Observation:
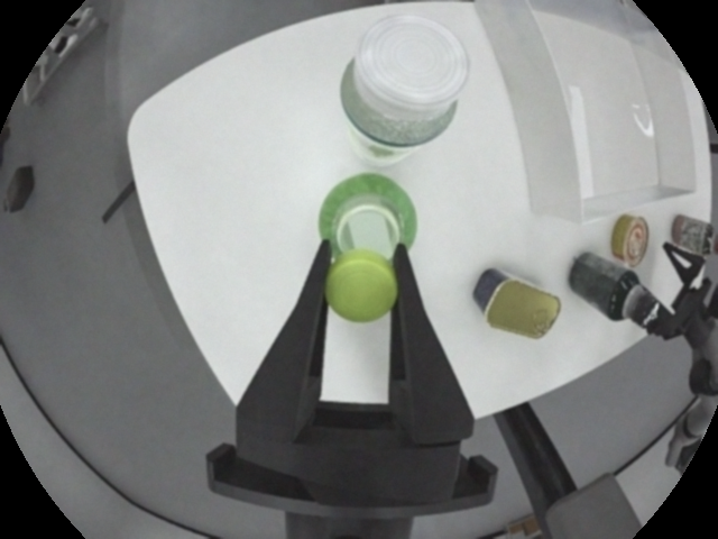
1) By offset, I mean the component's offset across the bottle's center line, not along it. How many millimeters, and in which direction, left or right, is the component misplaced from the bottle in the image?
3 mm, left
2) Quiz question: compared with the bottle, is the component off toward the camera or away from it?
Away from it
